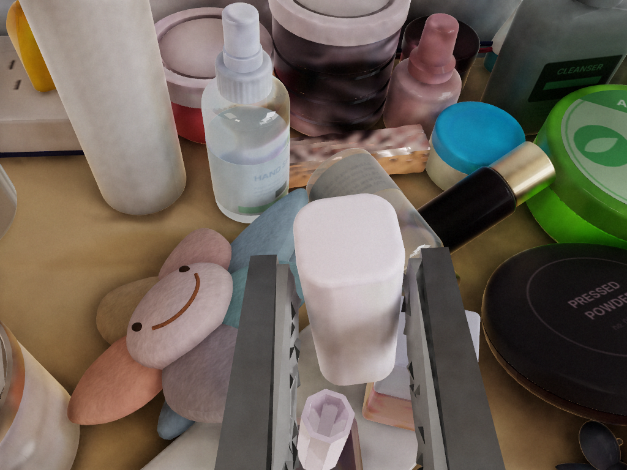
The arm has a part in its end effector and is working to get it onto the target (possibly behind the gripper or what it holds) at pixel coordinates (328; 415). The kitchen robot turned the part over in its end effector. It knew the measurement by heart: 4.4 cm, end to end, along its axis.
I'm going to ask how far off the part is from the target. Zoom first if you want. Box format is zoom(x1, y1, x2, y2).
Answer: zoom(160, 130, 500, 470)
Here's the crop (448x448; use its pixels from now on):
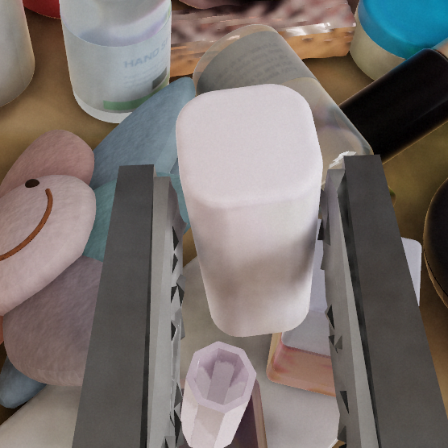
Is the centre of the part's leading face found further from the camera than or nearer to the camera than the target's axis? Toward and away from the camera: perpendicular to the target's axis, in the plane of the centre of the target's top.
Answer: further
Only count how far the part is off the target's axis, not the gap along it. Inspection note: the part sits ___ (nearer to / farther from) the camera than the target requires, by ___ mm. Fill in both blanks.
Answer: Farther from, 5.1 mm
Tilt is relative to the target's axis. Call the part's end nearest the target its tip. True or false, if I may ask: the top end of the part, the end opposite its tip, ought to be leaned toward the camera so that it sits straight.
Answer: False
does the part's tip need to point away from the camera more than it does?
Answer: no
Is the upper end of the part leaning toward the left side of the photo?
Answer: Yes
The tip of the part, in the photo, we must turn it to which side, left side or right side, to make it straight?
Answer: left
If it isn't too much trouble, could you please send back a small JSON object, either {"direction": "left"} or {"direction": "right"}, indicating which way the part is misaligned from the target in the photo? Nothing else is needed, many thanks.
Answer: {"direction": "right"}
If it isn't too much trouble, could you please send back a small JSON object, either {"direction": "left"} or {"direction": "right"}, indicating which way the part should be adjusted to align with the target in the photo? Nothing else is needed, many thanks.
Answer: {"direction": "left"}
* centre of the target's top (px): (221, 376)
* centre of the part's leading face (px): (256, 287)
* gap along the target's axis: 35.0 mm
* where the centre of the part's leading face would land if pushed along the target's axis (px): (236, 355)
